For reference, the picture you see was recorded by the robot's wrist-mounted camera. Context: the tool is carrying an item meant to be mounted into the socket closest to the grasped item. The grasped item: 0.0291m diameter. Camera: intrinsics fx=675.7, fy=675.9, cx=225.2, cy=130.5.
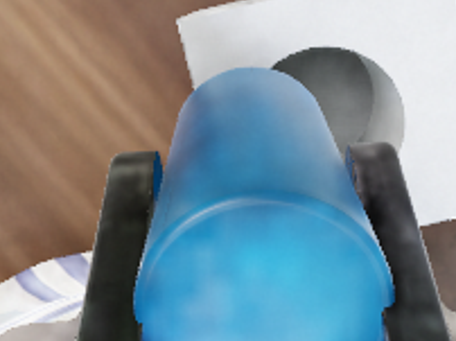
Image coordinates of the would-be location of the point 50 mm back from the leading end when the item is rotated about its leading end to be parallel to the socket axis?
(255, 224)
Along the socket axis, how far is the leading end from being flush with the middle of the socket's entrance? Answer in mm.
Can't tell exactly from nearly end-on: probably 0 to 8 mm. A side view would help.
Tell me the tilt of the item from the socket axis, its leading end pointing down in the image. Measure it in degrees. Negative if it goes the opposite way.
-6.6
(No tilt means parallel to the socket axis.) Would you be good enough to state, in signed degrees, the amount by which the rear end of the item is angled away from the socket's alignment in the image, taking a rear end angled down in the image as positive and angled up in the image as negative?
+6.6°
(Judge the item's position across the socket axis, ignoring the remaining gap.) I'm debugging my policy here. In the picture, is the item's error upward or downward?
Downward
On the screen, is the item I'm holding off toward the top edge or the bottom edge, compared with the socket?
bottom
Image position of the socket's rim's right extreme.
(405, 126)
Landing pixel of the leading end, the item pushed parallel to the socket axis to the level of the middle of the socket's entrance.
(250, 132)
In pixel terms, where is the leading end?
(250, 137)
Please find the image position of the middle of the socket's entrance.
(324, 126)
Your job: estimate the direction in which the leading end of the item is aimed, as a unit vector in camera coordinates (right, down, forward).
[0.01, -0.31, 0.95]
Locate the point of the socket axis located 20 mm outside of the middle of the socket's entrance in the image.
(337, 149)
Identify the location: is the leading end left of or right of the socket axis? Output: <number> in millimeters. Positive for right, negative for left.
-14.9
